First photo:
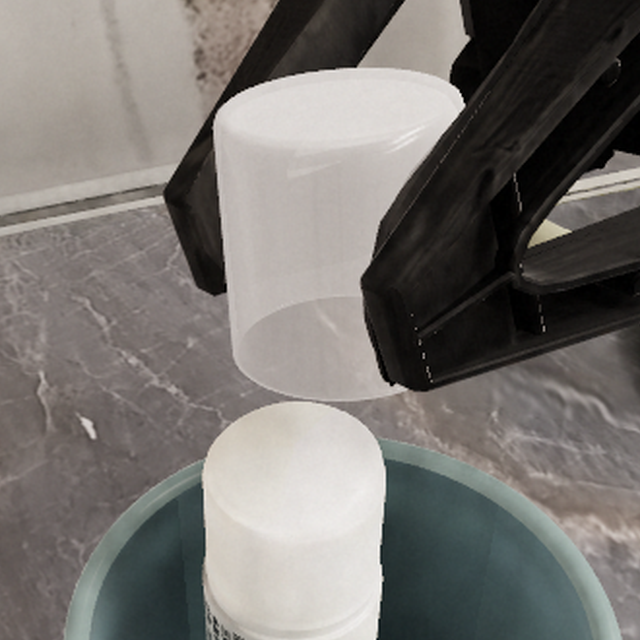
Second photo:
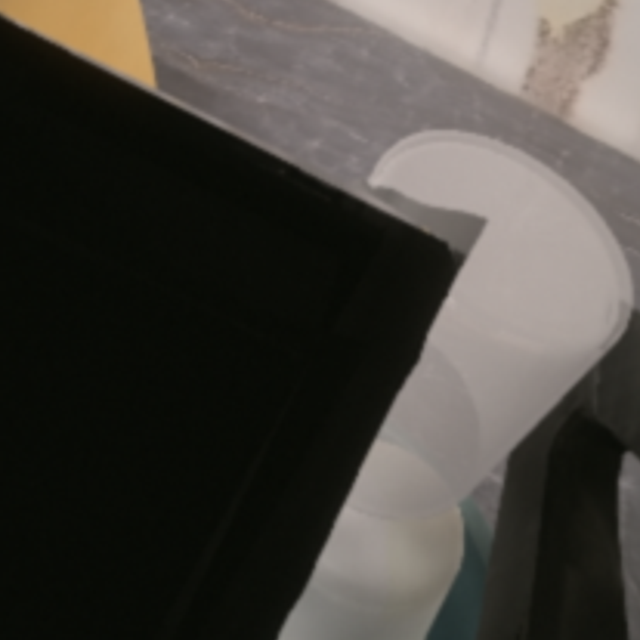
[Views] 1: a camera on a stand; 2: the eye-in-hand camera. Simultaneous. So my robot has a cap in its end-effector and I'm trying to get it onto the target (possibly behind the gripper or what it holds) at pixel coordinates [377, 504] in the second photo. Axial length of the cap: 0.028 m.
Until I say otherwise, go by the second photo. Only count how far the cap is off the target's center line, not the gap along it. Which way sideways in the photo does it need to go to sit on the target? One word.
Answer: right
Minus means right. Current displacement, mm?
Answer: 4.0 mm
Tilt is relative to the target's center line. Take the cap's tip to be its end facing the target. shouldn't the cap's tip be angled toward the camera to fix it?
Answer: yes
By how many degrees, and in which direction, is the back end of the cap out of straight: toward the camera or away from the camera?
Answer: 4°, toward the camera
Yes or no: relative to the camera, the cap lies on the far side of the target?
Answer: No
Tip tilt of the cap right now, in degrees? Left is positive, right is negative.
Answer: +12°
